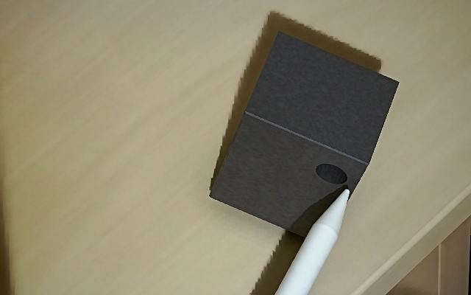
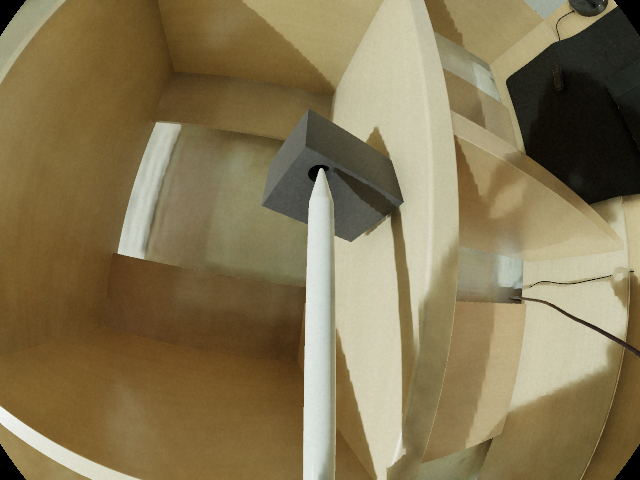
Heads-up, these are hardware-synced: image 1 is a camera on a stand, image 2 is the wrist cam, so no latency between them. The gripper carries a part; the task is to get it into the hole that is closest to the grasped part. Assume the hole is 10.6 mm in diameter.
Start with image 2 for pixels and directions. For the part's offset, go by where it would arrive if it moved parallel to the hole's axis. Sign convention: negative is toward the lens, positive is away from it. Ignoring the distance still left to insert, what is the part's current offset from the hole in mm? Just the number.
-7.3
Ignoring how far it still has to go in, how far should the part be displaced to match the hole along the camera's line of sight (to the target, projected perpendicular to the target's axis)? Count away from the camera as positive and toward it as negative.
+7.3 mm
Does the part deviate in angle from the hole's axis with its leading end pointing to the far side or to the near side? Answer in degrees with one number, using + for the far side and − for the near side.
-7.8
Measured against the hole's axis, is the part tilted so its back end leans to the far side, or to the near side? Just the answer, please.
far side
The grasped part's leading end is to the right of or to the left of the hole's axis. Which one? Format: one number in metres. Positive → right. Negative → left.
0.0005
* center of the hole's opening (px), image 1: (331, 173)
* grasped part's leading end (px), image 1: (347, 190)
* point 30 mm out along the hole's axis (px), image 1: (302, 250)
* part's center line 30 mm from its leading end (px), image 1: (306, 265)
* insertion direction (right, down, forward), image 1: [0.33, -0.78, 0.53]
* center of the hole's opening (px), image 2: (320, 174)
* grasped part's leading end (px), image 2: (321, 169)
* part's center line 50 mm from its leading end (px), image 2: (320, 293)
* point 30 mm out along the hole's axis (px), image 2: (320, 229)
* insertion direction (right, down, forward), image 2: [0.00, -0.82, 0.58]
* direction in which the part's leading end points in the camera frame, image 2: [0.01, -0.89, 0.46]
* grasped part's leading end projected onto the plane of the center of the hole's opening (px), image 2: (321, 160)
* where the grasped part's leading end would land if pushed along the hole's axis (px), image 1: (352, 176)
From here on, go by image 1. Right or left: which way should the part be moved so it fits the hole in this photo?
left
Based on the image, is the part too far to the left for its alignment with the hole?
No
